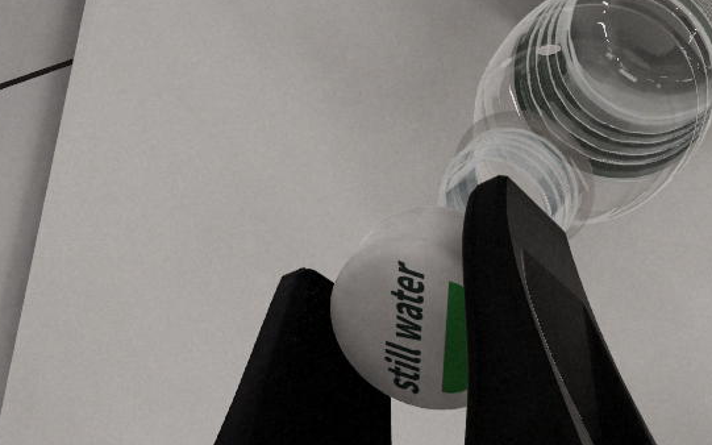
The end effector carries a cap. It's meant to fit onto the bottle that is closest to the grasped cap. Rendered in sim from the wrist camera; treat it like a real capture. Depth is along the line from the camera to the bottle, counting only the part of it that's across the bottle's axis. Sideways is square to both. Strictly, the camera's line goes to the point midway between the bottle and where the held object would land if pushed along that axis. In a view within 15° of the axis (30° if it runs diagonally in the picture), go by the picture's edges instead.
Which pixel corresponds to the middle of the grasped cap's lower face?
[442, 291]
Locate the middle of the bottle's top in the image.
[492, 213]
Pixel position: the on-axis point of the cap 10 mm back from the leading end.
[423, 323]
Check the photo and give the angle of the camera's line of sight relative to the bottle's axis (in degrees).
32
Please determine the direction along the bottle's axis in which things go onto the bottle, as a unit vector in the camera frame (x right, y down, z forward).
[0.42, -0.35, 0.84]
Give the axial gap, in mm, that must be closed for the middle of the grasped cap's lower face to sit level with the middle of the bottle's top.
36.4 mm
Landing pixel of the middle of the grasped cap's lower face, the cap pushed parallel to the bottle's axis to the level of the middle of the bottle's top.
[515, 206]
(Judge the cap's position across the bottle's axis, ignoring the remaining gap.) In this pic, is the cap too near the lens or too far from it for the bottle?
Too near
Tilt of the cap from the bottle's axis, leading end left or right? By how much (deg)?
6° left
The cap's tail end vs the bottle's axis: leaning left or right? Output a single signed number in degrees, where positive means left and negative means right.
-6
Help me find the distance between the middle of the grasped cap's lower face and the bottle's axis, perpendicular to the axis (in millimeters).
5.4
